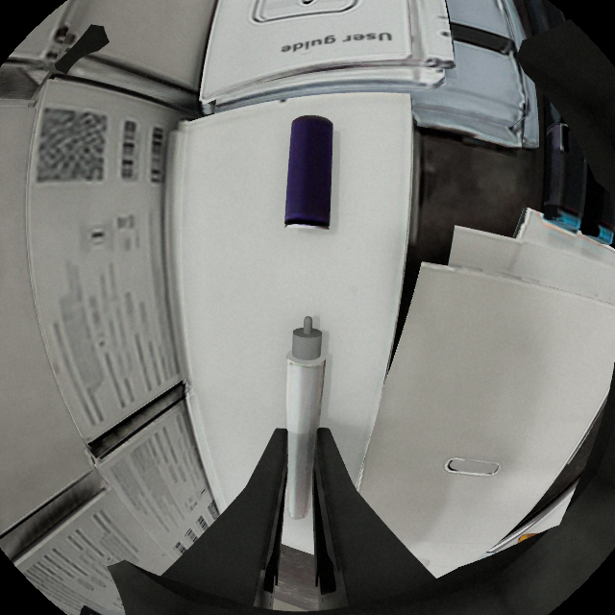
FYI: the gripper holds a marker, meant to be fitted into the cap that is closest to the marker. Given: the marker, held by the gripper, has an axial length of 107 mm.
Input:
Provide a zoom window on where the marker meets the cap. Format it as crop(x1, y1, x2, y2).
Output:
crop(210, 160, 450, 400)
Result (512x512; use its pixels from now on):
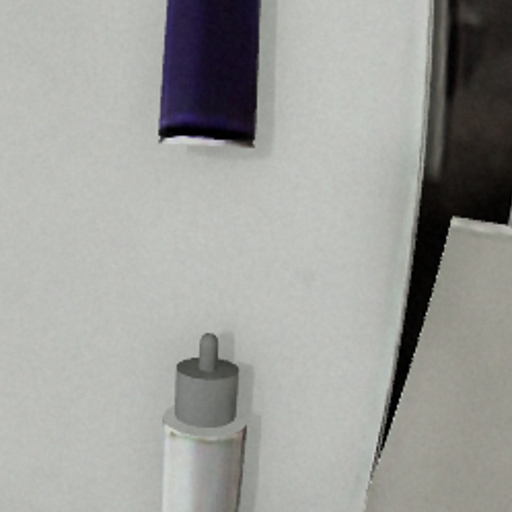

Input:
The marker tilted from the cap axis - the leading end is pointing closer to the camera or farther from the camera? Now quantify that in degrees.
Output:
Farther, 2 deg
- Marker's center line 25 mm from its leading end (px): (201, 482)
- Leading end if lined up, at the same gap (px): (197, 332)

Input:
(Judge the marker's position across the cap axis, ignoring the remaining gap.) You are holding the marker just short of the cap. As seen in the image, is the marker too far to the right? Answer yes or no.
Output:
Yes

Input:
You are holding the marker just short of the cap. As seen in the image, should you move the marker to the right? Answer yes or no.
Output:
No
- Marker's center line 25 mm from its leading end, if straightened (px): (201, 479)
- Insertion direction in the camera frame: [0.05, -0.95, -0.30]
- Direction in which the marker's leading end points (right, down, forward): [0.05, -0.96, -0.26]
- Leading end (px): (209, 333)
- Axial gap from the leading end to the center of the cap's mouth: 26 mm
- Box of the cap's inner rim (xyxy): [166, 143, 246, 147]

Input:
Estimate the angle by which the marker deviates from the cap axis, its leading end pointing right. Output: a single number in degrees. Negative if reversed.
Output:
0
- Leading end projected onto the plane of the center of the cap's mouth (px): (219, 145)
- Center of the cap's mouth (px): (206, 144)
